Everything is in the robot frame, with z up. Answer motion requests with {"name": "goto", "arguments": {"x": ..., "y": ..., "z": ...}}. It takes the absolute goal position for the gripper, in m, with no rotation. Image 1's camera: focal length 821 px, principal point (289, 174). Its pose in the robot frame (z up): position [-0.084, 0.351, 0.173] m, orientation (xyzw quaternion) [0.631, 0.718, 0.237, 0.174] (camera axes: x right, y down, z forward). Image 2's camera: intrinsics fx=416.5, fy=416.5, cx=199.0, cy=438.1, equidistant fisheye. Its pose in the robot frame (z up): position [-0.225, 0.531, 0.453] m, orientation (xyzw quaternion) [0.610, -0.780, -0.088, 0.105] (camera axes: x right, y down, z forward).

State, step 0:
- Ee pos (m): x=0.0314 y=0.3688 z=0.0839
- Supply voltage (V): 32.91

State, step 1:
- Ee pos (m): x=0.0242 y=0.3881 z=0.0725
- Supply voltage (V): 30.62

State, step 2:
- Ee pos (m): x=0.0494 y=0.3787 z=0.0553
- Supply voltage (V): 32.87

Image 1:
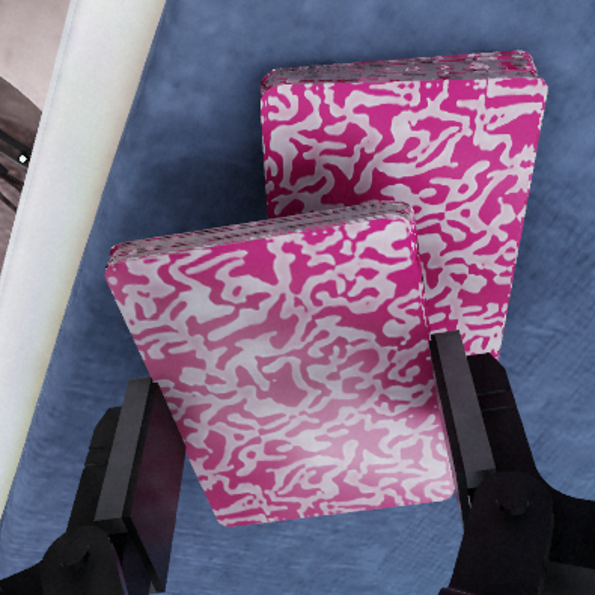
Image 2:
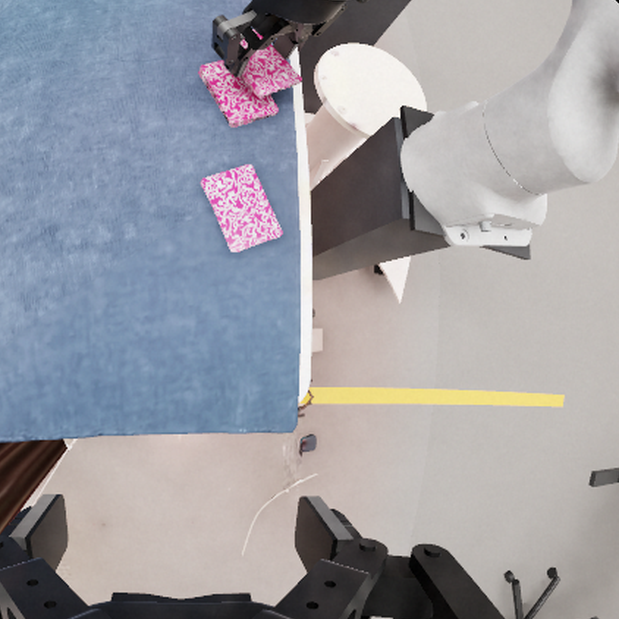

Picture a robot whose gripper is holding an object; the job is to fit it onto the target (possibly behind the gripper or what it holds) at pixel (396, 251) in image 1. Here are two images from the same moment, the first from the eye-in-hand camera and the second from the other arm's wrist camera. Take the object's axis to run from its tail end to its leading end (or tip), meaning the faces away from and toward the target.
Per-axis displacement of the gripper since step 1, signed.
x=0.0252 y=-0.0094 z=-0.0172
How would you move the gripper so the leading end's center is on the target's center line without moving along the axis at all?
{"name": "goto", "arguments": {"x": 0.0317, "y": 0.3999, "z": 0.0553}}
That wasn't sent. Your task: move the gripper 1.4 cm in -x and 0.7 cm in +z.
{"name": "goto", "arguments": {"x": 0.0354, "y": 0.3787, "z": 0.0623}}
